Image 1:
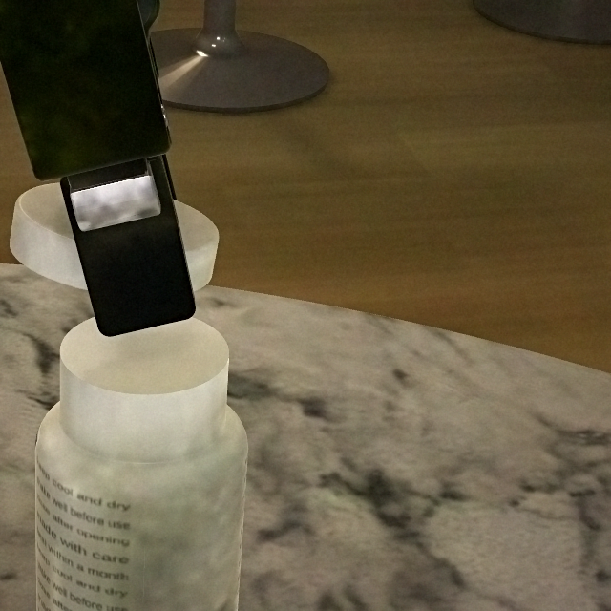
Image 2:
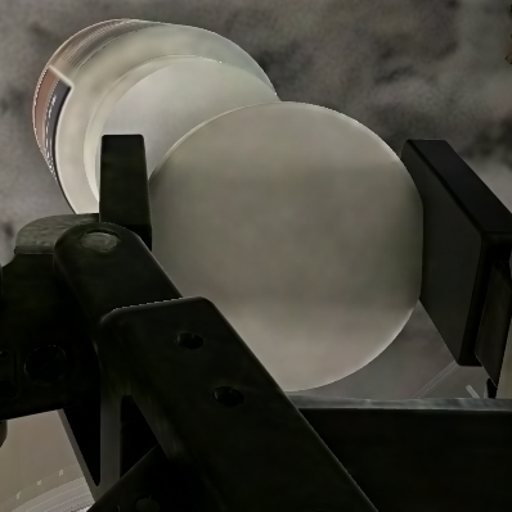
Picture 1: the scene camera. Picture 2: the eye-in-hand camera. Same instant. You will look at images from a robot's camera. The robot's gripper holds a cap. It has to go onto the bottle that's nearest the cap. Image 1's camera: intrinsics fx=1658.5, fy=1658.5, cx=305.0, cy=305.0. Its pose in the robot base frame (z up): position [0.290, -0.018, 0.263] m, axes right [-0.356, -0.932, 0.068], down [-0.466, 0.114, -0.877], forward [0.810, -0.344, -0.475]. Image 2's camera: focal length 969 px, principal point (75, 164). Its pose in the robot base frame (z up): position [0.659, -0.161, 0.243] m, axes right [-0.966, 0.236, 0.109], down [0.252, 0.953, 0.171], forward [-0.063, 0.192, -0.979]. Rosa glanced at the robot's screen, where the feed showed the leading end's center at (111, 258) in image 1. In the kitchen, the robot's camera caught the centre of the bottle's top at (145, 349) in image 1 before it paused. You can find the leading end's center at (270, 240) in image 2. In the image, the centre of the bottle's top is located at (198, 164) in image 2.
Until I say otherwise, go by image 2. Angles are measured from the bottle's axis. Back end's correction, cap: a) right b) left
a
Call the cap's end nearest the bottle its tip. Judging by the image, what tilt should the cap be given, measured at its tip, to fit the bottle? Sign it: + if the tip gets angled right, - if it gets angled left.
-7°
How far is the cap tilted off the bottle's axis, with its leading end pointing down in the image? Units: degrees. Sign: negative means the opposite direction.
+8
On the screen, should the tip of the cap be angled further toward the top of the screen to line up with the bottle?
Yes
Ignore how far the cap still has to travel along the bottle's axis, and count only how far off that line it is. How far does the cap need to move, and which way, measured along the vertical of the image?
8.5 mm toward the top
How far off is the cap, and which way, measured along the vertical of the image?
8.5 mm toward the bottom
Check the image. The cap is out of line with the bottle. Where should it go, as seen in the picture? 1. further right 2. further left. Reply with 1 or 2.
2
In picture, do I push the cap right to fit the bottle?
No
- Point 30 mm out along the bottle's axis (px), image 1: (147, 238)
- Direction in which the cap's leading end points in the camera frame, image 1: [-0.19, 0.92, 0.35]
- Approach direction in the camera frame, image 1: [-0.07, 0.88, 0.47]
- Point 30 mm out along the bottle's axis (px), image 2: (240, 195)
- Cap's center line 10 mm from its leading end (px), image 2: (282, 247)
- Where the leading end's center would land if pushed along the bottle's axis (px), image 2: (227, 206)
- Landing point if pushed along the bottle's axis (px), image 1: (110, 362)
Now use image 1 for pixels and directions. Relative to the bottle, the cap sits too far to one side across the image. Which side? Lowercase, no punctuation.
left
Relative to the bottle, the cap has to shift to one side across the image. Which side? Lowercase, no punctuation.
right
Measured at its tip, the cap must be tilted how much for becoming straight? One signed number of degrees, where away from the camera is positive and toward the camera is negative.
+7°
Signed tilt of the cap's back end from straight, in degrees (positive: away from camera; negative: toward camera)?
+7°
